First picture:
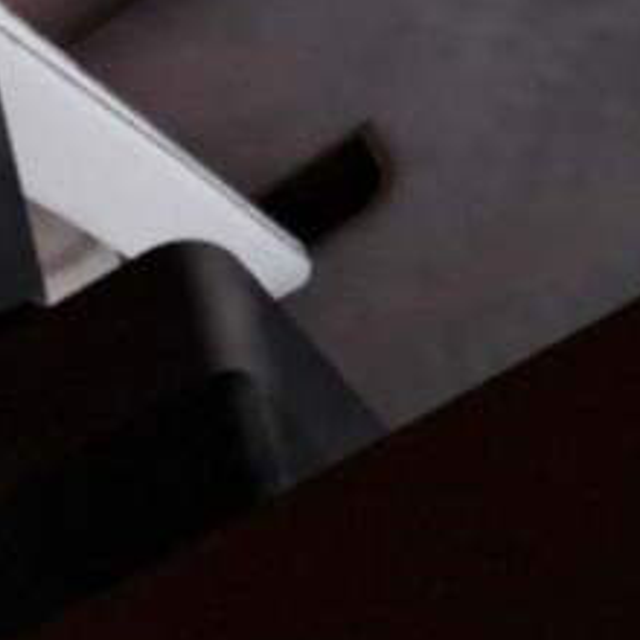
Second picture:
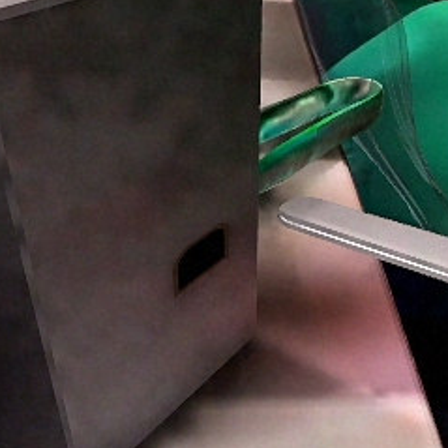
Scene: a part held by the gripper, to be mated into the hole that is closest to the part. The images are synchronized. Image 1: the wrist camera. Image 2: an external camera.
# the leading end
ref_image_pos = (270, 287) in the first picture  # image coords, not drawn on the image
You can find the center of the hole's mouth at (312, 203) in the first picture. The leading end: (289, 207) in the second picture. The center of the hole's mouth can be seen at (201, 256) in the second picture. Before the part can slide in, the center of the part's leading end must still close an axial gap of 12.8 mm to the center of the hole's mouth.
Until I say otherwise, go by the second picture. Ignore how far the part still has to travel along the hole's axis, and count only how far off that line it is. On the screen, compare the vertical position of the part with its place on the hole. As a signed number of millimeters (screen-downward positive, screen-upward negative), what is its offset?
-10.3 mm

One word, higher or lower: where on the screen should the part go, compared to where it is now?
lower

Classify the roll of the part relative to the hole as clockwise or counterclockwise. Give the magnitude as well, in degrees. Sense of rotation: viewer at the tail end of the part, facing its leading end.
6° clockwise
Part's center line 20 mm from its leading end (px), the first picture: (157, 214)
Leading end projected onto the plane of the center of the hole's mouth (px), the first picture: (337, 332)
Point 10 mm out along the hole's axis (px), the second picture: (258, 277)

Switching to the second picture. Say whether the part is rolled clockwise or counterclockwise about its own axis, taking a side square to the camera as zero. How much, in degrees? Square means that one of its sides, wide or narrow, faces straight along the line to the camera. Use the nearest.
23° counterclockwise

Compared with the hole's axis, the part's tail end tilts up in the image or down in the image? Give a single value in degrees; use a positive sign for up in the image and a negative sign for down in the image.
1

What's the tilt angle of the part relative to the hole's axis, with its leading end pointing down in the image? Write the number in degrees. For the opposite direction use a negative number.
1
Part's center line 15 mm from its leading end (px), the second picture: (390, 236)

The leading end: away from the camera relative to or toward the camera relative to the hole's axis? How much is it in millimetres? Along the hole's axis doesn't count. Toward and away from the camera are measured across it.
3.2 mm toward
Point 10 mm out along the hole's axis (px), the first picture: (260, 164)
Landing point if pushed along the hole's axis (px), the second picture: (211, 182)
